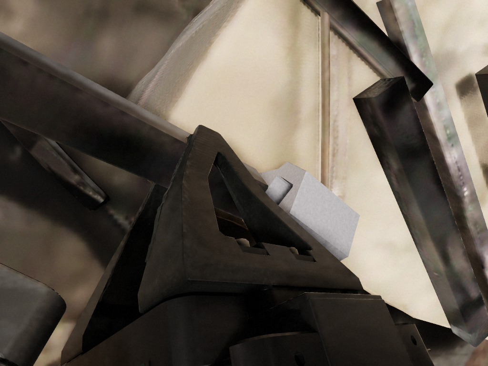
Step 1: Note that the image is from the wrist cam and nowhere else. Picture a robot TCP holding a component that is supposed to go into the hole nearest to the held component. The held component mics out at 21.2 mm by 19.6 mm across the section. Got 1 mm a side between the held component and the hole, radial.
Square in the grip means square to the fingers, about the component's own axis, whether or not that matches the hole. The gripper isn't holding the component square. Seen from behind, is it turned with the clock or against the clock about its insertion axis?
It's turned against the clock.
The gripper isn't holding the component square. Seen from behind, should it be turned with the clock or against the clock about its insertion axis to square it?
It should be turned with the clock.
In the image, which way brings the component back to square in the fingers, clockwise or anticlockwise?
clockwise
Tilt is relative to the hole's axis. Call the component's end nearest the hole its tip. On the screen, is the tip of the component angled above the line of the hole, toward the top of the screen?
Yes
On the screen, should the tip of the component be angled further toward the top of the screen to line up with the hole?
No
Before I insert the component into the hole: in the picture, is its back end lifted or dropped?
Dropped
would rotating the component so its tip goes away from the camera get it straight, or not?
no
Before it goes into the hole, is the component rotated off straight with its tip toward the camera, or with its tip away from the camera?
It's rotated with its tip away from the camera.
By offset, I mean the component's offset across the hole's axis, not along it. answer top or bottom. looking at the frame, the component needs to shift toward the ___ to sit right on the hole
top
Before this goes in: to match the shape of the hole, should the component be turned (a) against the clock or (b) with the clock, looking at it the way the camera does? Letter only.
a
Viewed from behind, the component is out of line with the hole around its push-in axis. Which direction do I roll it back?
Counterclockwise
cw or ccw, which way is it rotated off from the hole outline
cw
